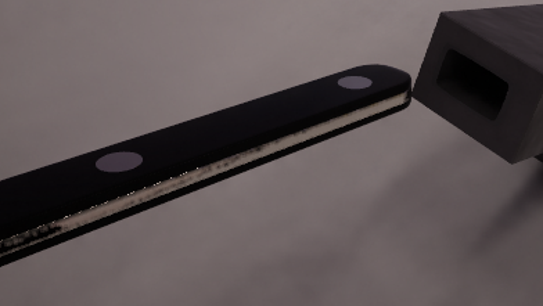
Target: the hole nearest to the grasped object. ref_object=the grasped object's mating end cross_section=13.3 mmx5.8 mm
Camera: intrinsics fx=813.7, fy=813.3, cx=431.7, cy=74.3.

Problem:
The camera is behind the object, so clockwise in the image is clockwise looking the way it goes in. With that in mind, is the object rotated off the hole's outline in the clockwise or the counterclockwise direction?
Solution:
It's rotated off in the counterclockwise direction.

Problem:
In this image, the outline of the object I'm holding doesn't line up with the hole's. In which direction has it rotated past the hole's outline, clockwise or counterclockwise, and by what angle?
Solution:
Counterclockwise, 13°.

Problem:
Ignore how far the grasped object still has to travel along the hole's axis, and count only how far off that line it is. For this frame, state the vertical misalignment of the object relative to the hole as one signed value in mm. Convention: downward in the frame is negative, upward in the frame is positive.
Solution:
+3.5 mm

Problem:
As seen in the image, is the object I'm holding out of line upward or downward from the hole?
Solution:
upward

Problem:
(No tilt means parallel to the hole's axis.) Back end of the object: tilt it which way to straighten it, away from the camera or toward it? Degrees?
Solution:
Toward the camera, 7°

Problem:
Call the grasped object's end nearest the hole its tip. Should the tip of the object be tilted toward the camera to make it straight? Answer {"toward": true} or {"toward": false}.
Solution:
{"toward": false}

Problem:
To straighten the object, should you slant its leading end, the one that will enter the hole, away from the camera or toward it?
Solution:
away

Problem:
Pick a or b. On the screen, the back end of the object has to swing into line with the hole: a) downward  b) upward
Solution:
b

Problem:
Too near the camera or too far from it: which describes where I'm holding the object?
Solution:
Too far from it.

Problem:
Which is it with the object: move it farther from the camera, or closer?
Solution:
Move it closer to the camera, 5.0 mm.

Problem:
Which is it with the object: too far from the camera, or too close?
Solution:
Too far from the camera, 5.0 mm.
